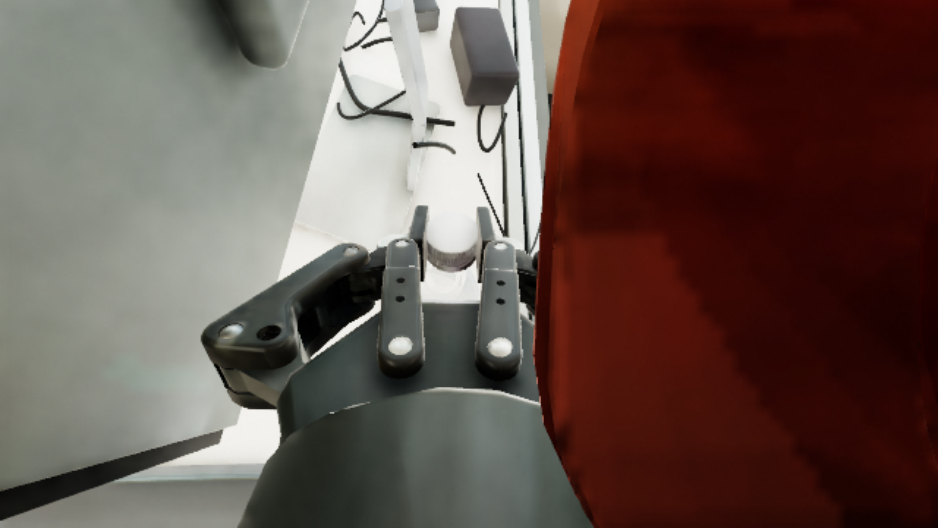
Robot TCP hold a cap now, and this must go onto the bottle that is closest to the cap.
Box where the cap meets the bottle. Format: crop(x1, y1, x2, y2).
crop(390, 180, 540, 330)
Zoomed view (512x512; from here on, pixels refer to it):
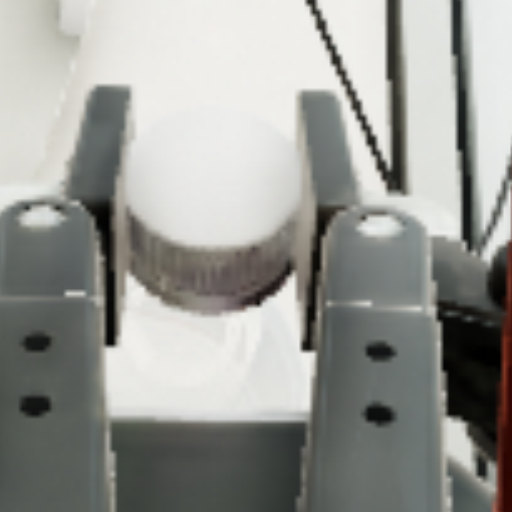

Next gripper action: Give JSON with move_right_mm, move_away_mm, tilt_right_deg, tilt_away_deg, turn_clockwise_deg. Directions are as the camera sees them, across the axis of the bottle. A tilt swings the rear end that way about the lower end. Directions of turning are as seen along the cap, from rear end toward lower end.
{"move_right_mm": 0.1, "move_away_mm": -0.2, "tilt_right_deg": 9, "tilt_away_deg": -10, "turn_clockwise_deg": 0}

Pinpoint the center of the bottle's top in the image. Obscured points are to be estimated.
[186, 312]

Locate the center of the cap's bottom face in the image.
[210, 238]

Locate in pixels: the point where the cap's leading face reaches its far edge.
[237, 168]

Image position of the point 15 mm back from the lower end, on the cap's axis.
[213, 178]

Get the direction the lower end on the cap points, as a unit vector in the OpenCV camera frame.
[-0.06, 0.52, 0.85]

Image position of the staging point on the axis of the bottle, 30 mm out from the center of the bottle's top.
[206, 252]

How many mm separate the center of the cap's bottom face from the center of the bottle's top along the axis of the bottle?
Hard to tell at this size: about 18 to 40 mm. A closer look would help.

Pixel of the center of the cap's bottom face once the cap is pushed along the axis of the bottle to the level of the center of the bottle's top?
[185, 311]

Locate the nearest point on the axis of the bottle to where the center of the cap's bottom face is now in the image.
[211, 239]

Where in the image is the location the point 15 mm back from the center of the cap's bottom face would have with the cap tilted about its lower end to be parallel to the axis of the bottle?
[224, 198]
